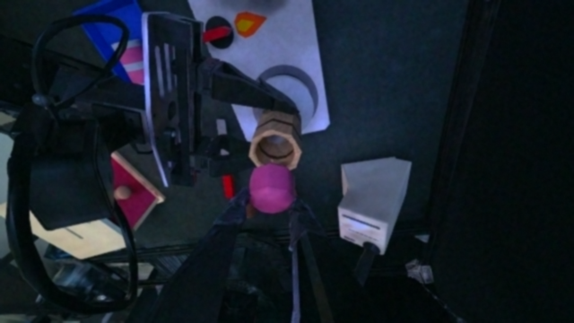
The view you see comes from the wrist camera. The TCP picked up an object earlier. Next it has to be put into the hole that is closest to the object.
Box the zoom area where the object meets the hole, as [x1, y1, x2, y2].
[160, 60, 330, 230]
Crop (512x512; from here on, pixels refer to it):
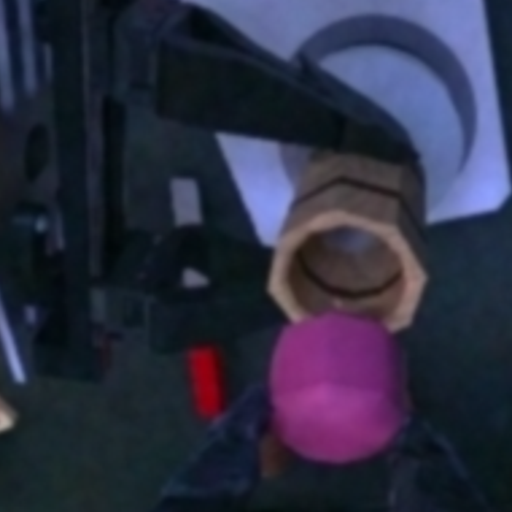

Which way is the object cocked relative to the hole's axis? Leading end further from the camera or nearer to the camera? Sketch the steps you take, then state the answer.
If it were straight, the object would be seen about 39° from end-on
It's seen about 54° from end-on
Its back end leans 54 - 39 = 15° further from the camera, so its leading end points nearer to the camera
=> nearer

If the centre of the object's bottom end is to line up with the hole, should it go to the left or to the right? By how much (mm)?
left, 0.9 mm

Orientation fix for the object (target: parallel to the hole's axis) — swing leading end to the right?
yes

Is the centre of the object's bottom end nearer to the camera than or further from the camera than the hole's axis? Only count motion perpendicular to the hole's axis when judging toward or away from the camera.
nearer

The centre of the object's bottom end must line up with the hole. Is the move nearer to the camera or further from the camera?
further
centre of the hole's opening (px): (346, 283)
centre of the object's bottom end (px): (340, 337)
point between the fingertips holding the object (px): (333, 399)
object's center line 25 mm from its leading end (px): (333, 441)
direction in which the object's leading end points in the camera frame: [0.01, -0.78, 0.63]
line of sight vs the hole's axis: 34°
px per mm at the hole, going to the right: 3.6
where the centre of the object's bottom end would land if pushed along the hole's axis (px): (355, 253)
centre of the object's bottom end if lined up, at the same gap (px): (330, 369)
